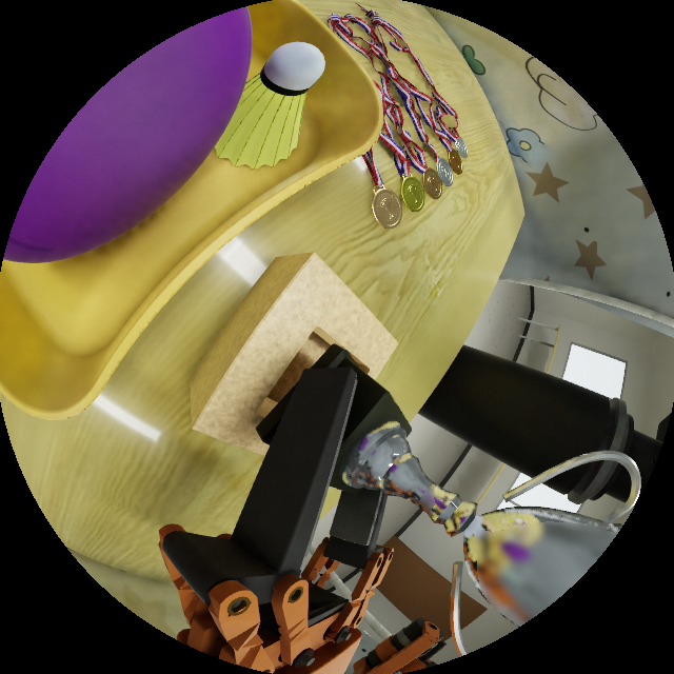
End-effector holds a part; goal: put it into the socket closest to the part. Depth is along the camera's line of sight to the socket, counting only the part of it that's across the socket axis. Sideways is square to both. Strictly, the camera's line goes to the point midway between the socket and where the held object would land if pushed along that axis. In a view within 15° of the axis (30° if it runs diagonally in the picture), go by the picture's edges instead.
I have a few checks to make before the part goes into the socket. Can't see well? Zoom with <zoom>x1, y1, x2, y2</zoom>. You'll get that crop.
<zoom>190, 180, 610, 600</zoom>
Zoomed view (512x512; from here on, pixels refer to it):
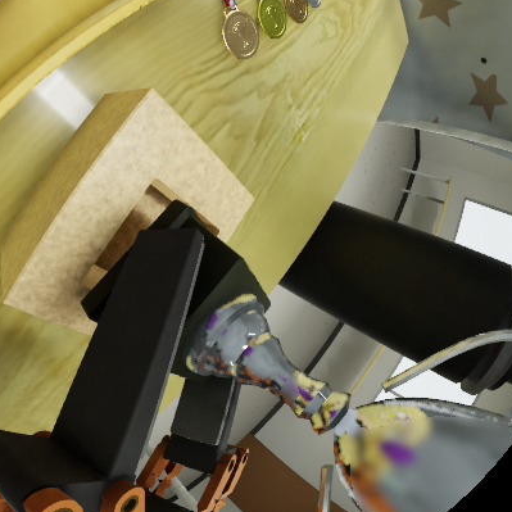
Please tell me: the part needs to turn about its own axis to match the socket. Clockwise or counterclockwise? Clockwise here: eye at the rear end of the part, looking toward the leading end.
Counterclockwise
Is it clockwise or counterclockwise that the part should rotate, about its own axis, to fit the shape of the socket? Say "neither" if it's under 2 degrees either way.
Counterclockwise
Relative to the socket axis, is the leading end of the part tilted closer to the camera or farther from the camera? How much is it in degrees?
Closer, 5 degrees
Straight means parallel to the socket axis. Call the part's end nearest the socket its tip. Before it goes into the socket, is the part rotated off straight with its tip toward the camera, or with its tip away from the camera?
It's rotated with its tip toward the camera.
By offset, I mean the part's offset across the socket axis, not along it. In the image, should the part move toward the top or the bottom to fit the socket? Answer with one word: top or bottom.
top
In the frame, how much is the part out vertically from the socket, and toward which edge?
6 mm, toward the bottom edge
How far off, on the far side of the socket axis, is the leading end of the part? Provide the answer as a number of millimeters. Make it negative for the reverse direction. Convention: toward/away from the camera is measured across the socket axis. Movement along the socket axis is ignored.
-1
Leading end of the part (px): (161, 280)
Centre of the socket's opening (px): (157, 256)
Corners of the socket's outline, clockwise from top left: (155, 176), (220, 230), (160, 316), (80, 284)
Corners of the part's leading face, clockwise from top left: (176, 197), (222, 259), (150, 341), (78, 304)
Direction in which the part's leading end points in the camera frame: [-0.60, -0.30, 0.74]
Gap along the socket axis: 13 mm
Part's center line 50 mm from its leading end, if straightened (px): (248, 360)
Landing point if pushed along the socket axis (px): (146, 265)
